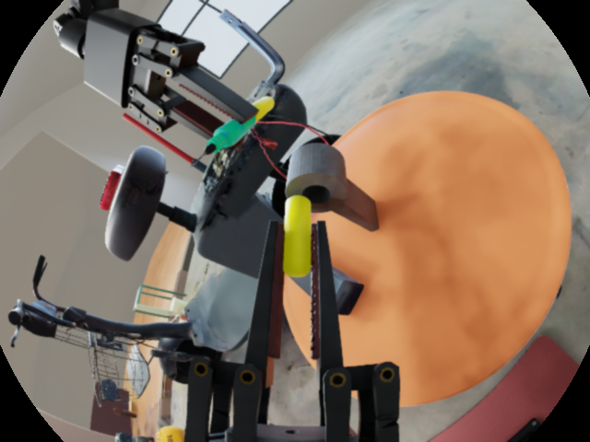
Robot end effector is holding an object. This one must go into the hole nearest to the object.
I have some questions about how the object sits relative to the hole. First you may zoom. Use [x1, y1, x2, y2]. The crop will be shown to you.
[230, 160, 360, 290]
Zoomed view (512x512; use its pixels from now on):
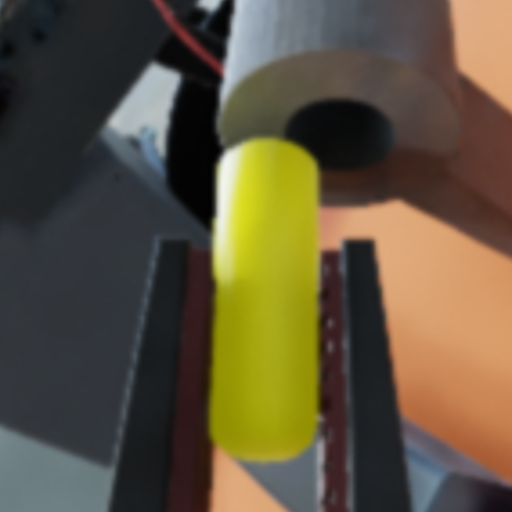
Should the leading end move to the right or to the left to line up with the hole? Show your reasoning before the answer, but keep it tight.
Leading end at (268, 168), hole at (339, 136)
Gap along the axis ≈ 3.2 mm
Pushed straight in, it lands at (269, 153)
Its miss has a component of 69.0 px to the left
Scale that way ≈ 6.0 px/mm
Offset = 69.0 / 6.0 = 11.5 mm
=> right
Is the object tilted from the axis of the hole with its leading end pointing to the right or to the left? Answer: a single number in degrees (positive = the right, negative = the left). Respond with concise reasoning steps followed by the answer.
Leading end at (268, 168)
30 mm back along its center line: (264, 330)
If it were straight, that would be at (252, 329)
The difference has a component of 12.2 px to the right
At about 6.74 px/mm, that's 12.2 / 6.74 = 1.8 mm
Its tail end leans asin(1.8 / 30) = 3° that way, so its leading end points to the left
=> -3
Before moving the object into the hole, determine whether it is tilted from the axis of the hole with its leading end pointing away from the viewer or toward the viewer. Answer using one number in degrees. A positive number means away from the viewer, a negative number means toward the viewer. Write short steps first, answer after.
Leading end at (268, 168)
30 mm back along its center line: (264, 330)
If it were straight, that would be at (252, 329)
The difference has a component of 0.7 px away from the viewer
At about 3.13 px/mm, that's 0.7 / 3.13 = 0.2 mm
Its tail end leans asin(0.2 / 30) = 0° that way
=> 0
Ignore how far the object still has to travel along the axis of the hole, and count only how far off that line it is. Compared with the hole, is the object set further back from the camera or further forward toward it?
Further back
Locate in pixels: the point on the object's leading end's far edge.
(267, 198)
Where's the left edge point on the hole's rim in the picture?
(284, 133)
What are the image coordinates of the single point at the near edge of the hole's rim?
(344, 98)
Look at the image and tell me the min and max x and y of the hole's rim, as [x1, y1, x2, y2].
[284, 98, 395, 171]
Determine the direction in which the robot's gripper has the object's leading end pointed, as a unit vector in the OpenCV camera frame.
[0.03, -0.84, 0.55]
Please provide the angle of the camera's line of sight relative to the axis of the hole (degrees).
49°
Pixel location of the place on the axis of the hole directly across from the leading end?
(339, 152)
